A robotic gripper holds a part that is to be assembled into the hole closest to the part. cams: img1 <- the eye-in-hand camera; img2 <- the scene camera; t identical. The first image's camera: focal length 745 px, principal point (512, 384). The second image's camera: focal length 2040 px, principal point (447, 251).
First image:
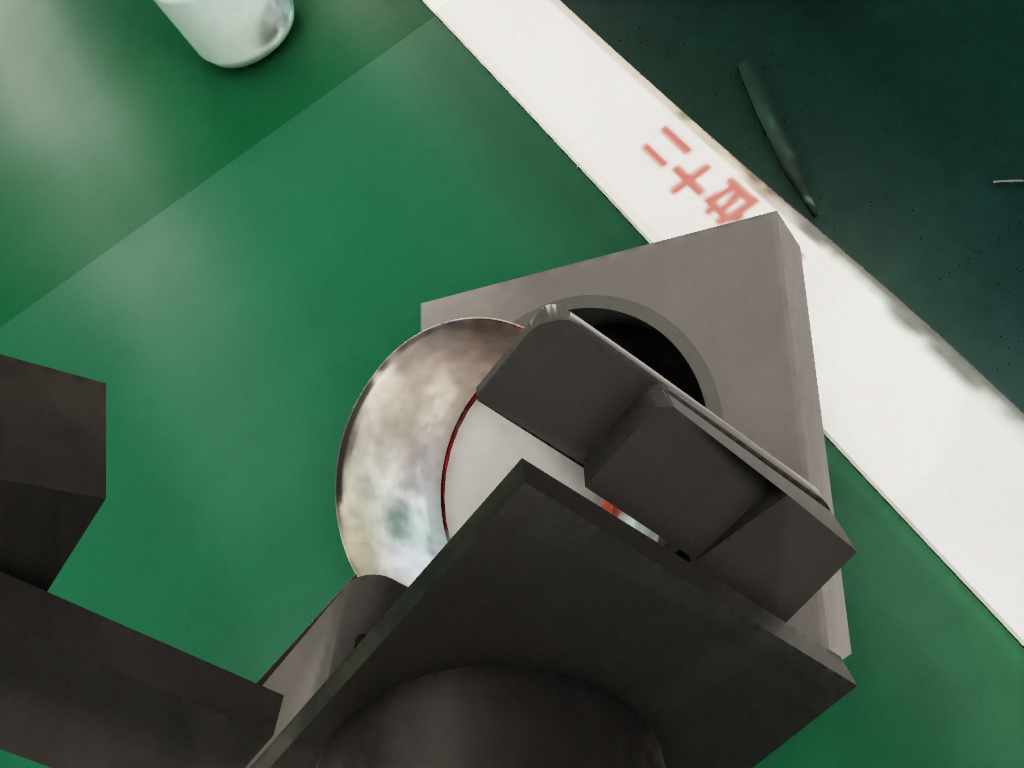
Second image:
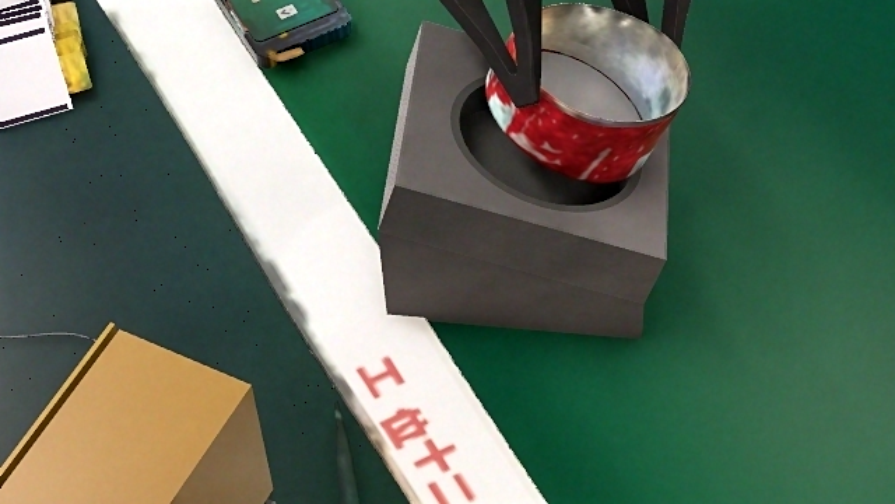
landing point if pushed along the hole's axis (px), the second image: (562, 125)
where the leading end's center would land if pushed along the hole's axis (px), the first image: (554, 485)
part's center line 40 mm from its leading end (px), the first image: (450, 469)
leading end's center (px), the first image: (543, 483)
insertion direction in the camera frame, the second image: [-0.27, 0.68, 0.68]
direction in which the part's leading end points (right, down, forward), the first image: [0.64, 0.19, 0.75]
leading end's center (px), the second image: (567, 115)
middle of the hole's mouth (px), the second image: (546, 140)
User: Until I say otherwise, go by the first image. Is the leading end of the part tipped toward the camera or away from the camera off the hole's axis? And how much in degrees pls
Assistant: toward, 7°
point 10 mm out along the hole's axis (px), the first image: (556, 435)
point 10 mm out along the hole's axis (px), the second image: (553, 124)
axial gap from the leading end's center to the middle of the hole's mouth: 6.6 mm
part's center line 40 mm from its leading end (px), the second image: (604, 57)
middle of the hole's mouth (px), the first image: (572, 439)
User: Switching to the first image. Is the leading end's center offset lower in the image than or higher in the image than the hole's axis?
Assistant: lower
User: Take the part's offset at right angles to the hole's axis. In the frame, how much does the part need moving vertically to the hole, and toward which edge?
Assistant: 14.9 mm, toward the top edge
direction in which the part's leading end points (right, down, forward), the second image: [-0.39, 0.62, 0.68]
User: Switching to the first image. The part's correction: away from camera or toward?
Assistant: Toward the camera.
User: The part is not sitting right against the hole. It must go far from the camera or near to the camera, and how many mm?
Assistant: Near to the camera, by 3.1 mm.
